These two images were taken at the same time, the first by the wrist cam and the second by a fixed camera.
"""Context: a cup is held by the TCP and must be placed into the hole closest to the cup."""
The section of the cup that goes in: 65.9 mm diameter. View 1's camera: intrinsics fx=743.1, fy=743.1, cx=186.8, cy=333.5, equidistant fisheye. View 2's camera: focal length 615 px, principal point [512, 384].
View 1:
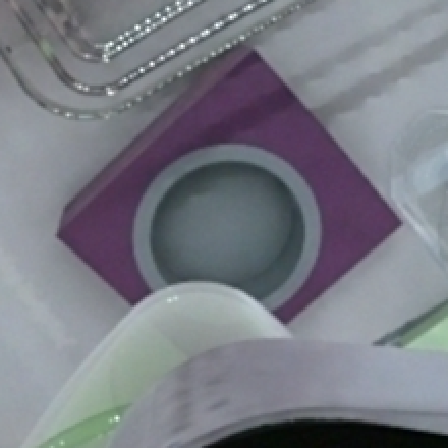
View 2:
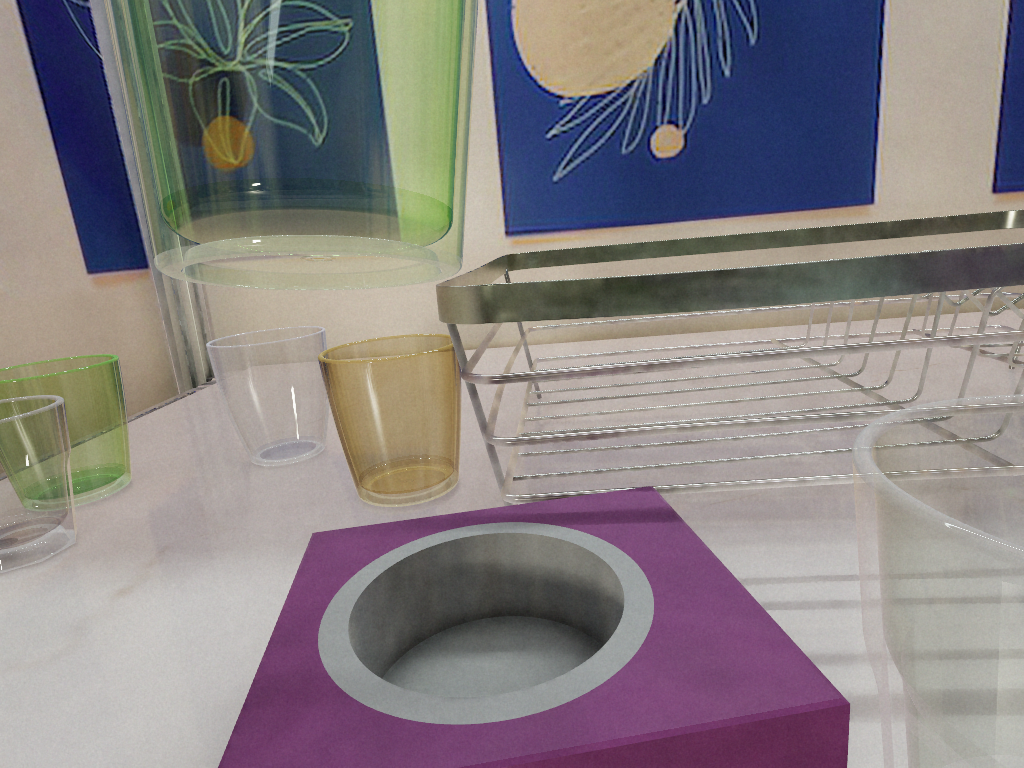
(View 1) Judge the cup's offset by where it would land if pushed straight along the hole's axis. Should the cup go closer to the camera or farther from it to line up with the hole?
Closer
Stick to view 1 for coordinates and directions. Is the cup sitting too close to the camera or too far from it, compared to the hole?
Too far
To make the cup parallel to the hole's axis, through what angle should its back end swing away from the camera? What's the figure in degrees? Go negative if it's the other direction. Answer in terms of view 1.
11
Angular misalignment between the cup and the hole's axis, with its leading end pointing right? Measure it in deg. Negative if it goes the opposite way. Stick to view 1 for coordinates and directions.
1
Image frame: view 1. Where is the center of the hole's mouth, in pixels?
[228, 237]
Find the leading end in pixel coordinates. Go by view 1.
[198, 369]
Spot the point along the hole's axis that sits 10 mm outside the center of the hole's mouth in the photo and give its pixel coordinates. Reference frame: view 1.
[231, 244]
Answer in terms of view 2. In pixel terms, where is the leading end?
[319, 275]
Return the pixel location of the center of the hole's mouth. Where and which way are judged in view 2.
[486, 597]
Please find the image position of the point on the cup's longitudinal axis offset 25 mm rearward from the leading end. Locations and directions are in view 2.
[312, 154]
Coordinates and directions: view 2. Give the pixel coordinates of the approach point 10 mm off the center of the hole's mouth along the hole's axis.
[482, 561]
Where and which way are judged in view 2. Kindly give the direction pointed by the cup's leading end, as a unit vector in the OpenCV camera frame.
[0.04, 1.00, 0.05]
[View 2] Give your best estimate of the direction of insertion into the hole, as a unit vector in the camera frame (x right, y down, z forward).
[0.09, 0.97, 0.24]
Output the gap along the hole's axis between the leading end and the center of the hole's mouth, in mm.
81.6
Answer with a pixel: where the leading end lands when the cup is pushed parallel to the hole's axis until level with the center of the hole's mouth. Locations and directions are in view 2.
[374, 615]
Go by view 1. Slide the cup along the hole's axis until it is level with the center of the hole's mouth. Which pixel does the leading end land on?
[182, 280]
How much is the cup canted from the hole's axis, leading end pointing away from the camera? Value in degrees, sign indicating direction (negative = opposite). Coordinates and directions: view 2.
-10
